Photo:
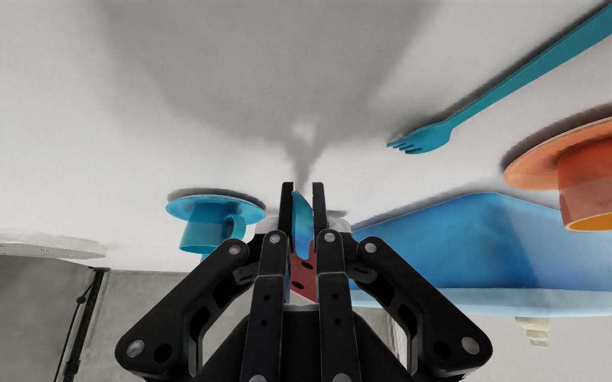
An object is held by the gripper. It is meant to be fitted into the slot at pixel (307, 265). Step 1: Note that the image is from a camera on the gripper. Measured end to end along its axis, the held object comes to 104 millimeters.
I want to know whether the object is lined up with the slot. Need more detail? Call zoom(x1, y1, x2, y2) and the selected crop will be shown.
zoom(250, 230, 350, 330)
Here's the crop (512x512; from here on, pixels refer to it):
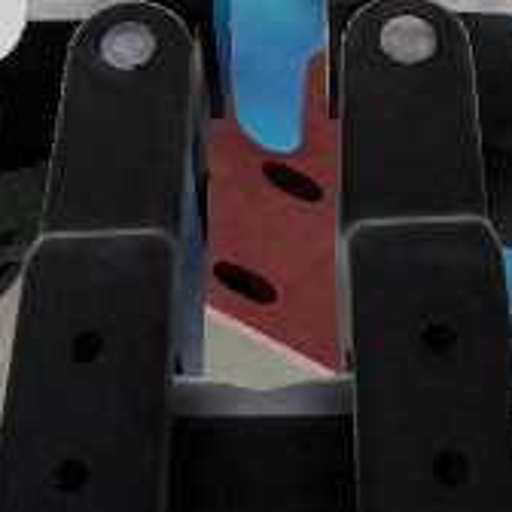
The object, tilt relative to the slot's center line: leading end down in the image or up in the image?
Down
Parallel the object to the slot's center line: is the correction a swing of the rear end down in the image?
Yes
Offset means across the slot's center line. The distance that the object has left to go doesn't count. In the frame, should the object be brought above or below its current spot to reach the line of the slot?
Below
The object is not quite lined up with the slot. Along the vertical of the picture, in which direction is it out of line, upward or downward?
Upward
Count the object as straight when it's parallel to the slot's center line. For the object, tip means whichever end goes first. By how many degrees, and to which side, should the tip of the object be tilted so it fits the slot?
8° to the left
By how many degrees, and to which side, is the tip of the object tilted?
8° to the right
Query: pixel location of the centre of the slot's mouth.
(292, 181)
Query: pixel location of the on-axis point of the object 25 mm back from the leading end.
(269, 90)
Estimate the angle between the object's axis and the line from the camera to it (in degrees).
19
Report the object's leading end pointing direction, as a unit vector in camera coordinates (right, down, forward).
[-0.01, 0.54, 0.84]
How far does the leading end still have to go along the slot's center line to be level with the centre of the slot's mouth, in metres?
Can't tell exactly when looking along the axis: roughly 0.0220 to 0.0500 m. A side view would settle it.
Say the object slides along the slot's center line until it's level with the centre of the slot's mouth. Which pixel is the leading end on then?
(246, 163)
